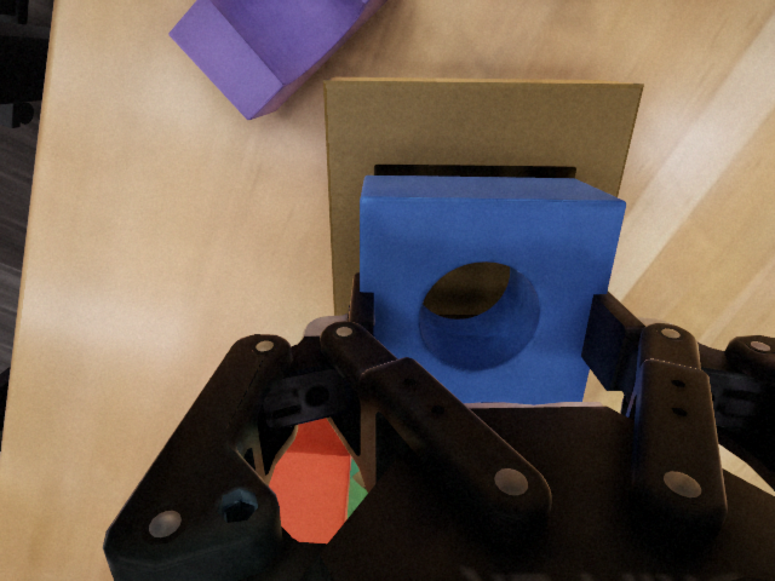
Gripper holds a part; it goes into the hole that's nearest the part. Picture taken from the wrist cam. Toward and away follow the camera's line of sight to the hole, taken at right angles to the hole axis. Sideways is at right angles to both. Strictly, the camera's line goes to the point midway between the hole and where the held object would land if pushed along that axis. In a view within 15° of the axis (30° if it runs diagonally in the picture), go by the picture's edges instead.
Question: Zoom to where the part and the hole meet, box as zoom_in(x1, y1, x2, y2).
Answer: zoom_in(280, 0, 650, 370)
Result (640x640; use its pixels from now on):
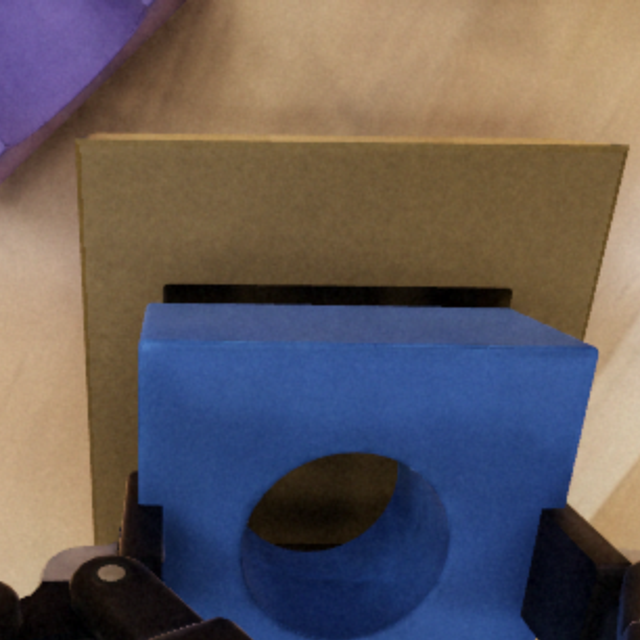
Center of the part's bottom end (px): (314, 476)
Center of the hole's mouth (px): (322, 448)
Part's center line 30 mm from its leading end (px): (341, 535)
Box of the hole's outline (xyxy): [162, 283, 513, 586]
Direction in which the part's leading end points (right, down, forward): [-0.02, -0.40, 0.92]
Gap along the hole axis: 14 mm
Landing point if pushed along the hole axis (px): (306, 452)
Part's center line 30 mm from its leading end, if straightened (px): (335, 543)
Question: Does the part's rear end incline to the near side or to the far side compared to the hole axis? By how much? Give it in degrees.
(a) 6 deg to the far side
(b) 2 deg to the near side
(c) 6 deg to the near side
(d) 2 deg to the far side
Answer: b
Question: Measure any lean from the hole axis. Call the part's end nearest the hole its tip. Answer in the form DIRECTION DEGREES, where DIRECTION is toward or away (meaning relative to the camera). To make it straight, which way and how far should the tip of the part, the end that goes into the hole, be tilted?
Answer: toward 2
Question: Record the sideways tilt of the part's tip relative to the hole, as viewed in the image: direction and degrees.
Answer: Left, 3°
